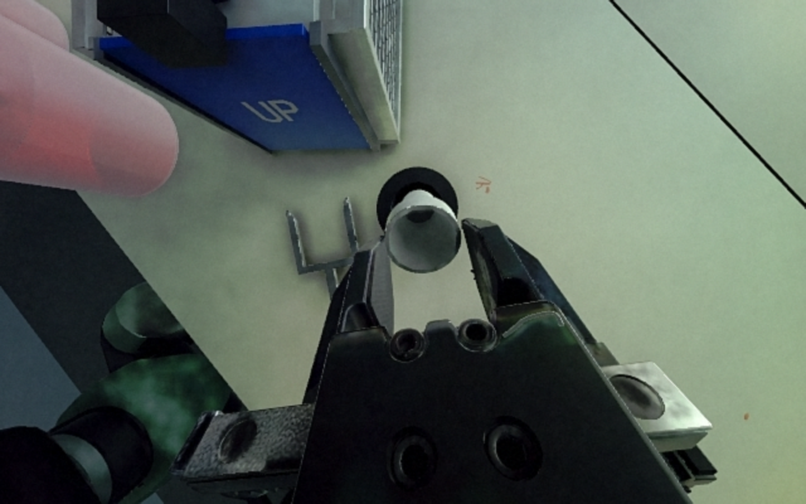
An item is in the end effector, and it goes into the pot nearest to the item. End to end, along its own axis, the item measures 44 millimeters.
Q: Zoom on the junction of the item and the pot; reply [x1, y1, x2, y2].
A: [340, 140, 480, 280]
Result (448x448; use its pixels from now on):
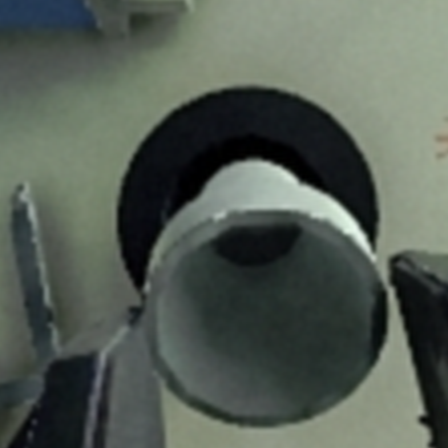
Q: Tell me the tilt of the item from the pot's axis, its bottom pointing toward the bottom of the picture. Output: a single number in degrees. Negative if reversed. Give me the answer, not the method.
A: -27.5
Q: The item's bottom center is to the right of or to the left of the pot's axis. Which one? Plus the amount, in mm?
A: Right, 1.6 mm
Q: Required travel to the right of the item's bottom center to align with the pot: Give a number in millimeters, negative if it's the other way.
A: -1.6
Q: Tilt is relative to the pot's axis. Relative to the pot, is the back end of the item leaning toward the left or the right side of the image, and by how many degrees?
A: Toward the right side, 4.3 degrees
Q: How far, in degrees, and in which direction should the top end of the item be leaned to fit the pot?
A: 4.3° to the left
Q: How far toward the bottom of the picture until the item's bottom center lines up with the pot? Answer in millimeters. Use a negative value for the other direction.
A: -0.5
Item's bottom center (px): [252, 215]
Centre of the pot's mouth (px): [245, 218]
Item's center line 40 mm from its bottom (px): [262, 312]
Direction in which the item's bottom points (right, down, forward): [0.02, -0.49, 0.87]
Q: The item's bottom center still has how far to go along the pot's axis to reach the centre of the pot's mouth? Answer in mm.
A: Unclear from nearly end-on: roughly 0 to 12 mm. A side view would settle it.
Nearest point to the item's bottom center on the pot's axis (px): [243, 212]
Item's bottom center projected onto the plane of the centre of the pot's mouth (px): [253, 221]
